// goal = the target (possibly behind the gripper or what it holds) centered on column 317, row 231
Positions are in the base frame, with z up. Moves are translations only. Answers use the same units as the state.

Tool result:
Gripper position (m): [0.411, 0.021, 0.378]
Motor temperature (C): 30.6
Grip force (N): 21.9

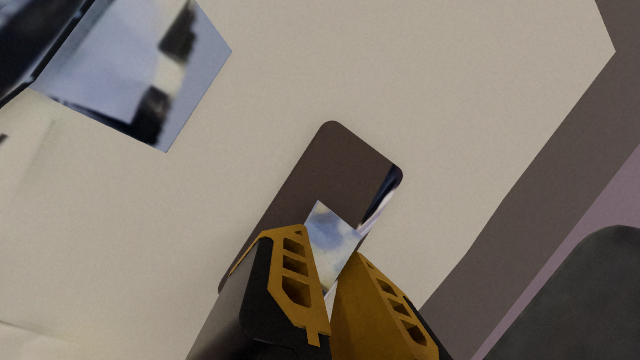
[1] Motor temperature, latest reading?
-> 30.6 C
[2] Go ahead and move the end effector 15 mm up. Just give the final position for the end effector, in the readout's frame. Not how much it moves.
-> [0.411, 0.021, 0.393]
